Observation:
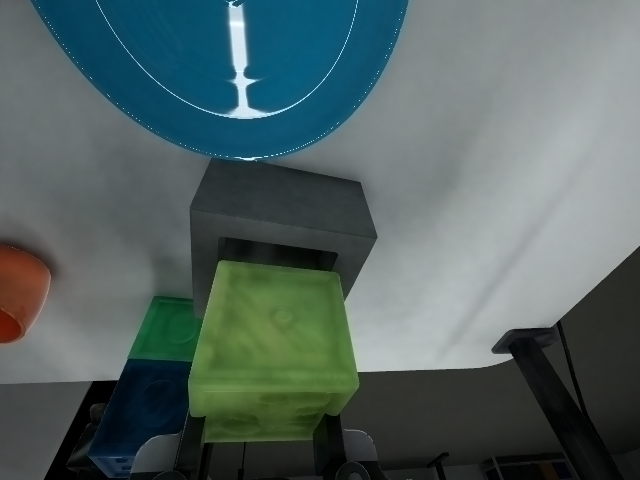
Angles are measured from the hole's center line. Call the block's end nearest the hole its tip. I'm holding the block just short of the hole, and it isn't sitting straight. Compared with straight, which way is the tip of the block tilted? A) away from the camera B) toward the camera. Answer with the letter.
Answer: A
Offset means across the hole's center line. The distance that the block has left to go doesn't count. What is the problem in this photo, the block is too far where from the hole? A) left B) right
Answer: B
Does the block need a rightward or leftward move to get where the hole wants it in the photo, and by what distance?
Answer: Leftward, 1.0 mm
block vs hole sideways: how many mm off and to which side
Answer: 1.0 mm, right
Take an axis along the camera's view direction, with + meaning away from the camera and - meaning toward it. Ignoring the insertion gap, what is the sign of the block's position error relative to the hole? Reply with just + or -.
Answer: +
